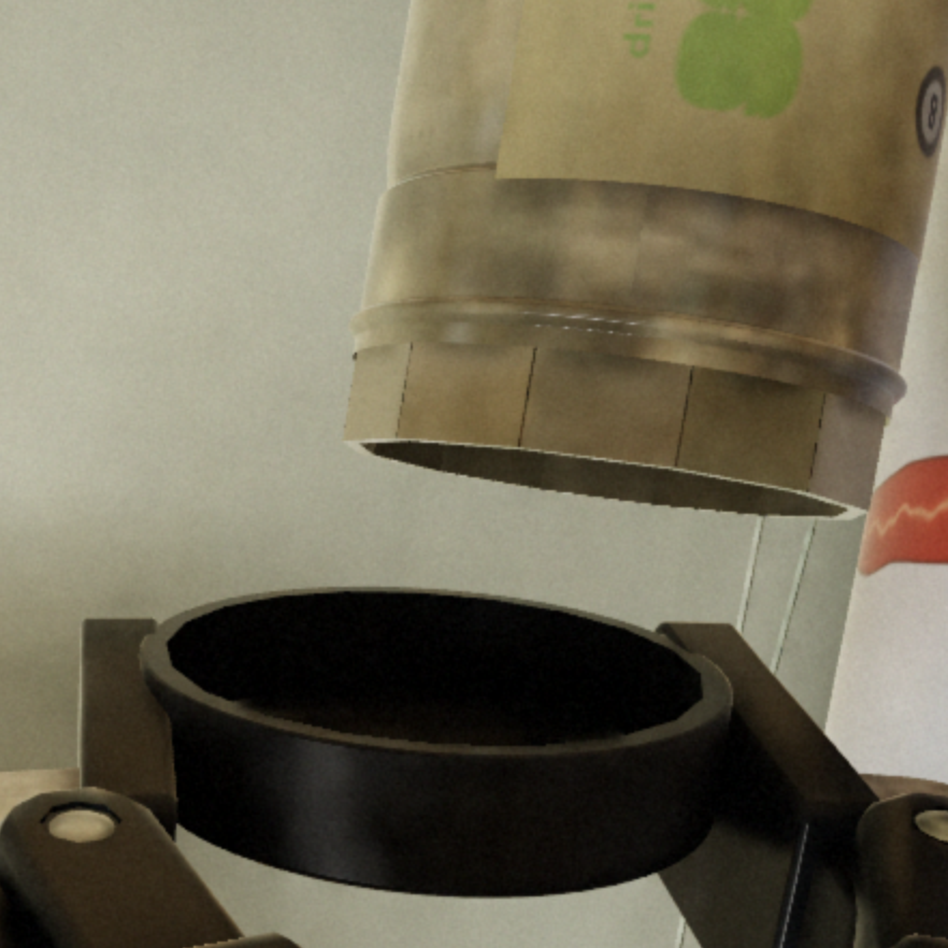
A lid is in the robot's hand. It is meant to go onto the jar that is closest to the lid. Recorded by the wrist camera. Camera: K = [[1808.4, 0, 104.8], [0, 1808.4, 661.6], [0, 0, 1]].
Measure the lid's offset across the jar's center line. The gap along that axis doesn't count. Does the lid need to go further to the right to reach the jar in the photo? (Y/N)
Y

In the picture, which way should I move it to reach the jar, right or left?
right

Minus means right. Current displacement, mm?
11 mm

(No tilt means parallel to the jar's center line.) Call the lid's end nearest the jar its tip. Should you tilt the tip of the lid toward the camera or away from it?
away

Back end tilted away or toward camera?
away

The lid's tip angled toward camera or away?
toward

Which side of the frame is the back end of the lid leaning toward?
Right

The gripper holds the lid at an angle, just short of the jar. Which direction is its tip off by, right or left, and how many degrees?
Left, 4 degrees
